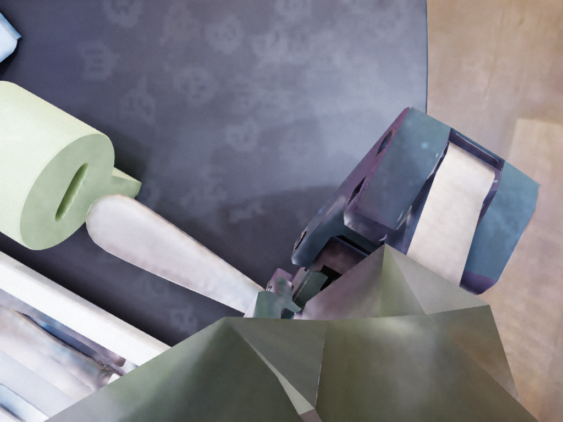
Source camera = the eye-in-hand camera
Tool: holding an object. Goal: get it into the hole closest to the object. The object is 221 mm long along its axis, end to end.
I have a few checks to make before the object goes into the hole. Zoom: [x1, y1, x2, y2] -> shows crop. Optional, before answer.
[40, 70, 320, 350]
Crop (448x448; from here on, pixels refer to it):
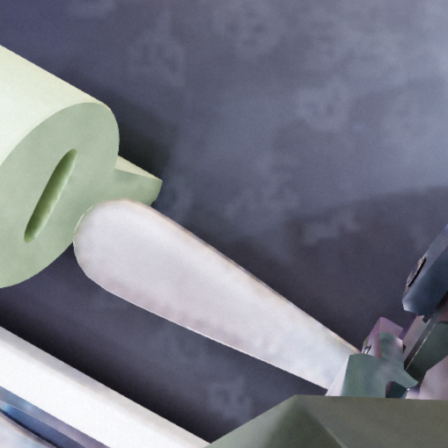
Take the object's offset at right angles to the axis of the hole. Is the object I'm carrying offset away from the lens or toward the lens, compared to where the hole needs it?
It's offset away from the lens.
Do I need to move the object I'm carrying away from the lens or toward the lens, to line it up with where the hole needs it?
I need to move it toward the lens.
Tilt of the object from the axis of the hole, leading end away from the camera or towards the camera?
towards
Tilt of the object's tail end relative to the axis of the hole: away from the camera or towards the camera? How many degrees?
away, 9°
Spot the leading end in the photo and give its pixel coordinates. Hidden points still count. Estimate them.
(79, 220)
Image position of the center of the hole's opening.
(50, 196)
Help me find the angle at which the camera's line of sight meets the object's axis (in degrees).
74°
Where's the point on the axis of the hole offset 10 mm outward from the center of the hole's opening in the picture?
(89, 218)
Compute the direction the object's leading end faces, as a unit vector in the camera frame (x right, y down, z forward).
[-0.87, -0.50, -0.04]
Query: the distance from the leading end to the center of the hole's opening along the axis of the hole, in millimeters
6 mm
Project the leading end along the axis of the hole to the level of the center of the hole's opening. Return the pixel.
(56, 207)
